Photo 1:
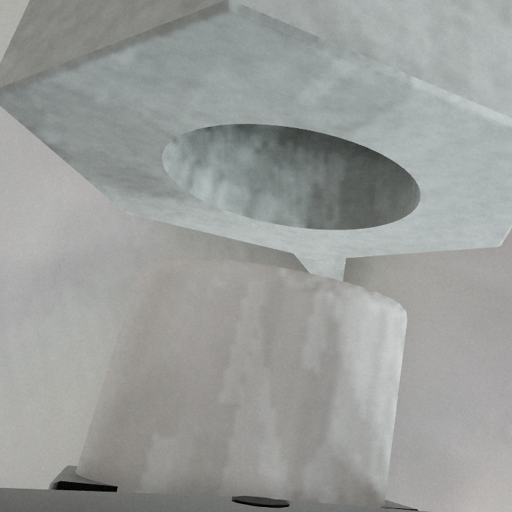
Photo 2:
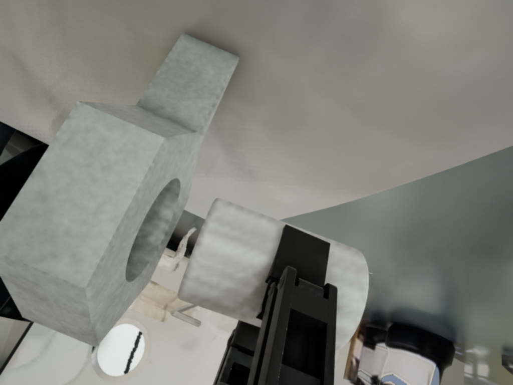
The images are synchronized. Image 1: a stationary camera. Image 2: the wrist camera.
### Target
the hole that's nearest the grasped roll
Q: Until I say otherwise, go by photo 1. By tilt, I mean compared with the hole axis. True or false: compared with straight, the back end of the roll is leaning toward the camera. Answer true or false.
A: false
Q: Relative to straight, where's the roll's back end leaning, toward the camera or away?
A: It's leaning away from the camera.
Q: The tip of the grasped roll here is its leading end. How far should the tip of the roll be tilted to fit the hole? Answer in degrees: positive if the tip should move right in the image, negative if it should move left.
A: -2°
